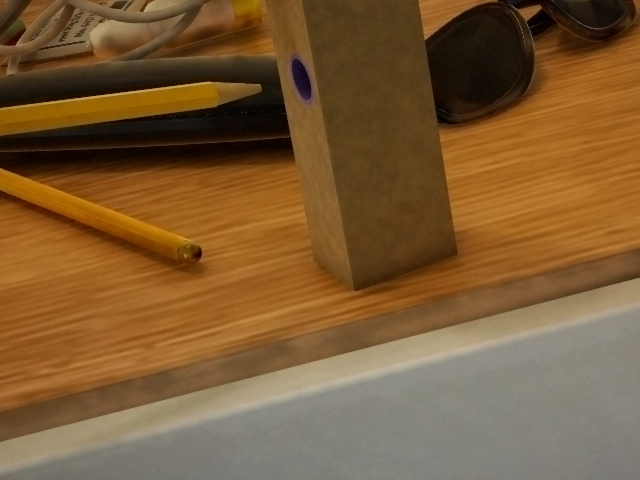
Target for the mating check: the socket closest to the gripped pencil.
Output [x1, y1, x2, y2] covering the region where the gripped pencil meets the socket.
[170, 0, 390, 220]
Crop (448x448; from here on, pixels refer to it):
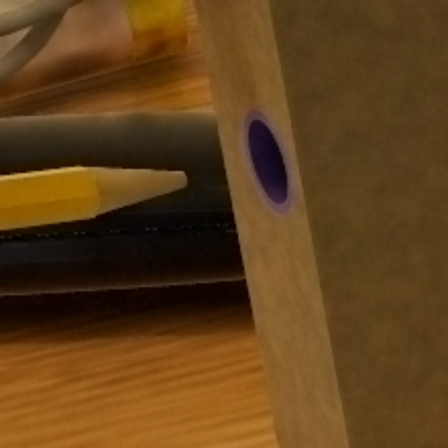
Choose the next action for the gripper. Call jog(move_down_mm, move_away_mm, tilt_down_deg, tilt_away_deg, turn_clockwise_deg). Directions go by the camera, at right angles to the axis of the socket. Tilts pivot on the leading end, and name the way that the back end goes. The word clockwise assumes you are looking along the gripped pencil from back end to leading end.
jog(1.2, 1.4, 9, 7, 0)
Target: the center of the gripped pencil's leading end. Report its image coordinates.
(184, 179)
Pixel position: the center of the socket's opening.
(268, 161)
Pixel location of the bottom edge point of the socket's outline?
(281, 204)
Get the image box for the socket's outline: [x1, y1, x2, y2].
[248, 119, 288, 204]
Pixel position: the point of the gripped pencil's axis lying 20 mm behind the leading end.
(51, 196)
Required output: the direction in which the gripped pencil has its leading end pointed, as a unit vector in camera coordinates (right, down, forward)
[0.88, -0.15, 0.45]
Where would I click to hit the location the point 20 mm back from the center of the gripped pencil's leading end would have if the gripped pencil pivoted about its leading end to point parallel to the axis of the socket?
(50, 222)
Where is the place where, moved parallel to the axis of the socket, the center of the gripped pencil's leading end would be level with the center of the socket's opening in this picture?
(268, 152)
